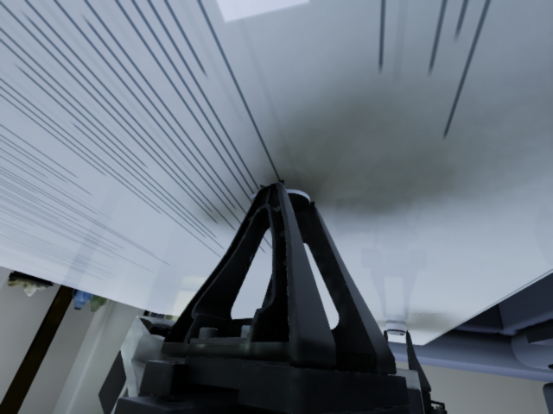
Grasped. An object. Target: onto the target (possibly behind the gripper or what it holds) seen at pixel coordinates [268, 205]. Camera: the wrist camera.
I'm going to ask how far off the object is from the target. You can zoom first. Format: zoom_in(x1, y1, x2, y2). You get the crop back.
zoom_in(240, 120, 390, 270)
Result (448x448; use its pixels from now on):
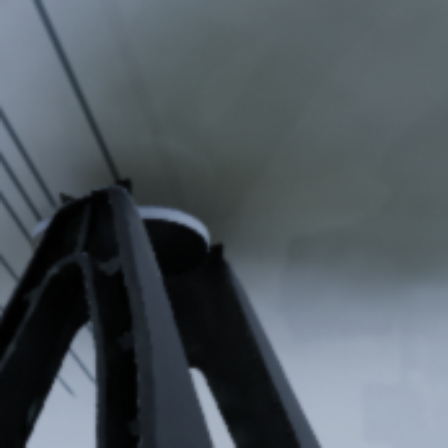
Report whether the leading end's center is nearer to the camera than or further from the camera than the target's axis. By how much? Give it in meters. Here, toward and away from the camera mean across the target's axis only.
Nearer, 0.0116 m
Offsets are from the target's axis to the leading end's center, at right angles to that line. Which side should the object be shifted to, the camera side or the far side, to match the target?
The far side, 11.6 mm.
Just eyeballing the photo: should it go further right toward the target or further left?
It should go further left.
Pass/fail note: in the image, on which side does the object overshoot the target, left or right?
Right
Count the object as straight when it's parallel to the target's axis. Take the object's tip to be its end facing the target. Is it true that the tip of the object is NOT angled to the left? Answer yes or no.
no
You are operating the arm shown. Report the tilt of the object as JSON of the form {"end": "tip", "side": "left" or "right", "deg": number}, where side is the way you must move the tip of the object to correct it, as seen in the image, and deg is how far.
{"end": "tip", "side": "right", "deg": 6}
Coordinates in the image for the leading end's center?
x=148, y=234
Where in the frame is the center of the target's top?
x=85, y=254
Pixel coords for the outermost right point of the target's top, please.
x=141, y=262
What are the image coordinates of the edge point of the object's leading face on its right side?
x=207, y=238
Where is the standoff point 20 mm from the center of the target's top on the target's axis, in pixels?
x=67, y=357
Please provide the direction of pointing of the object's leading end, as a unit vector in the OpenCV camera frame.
[0.03, -0.87, 0.49]
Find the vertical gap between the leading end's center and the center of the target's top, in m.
0.0009 m
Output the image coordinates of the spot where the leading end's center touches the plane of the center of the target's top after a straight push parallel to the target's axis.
x=148, y=229
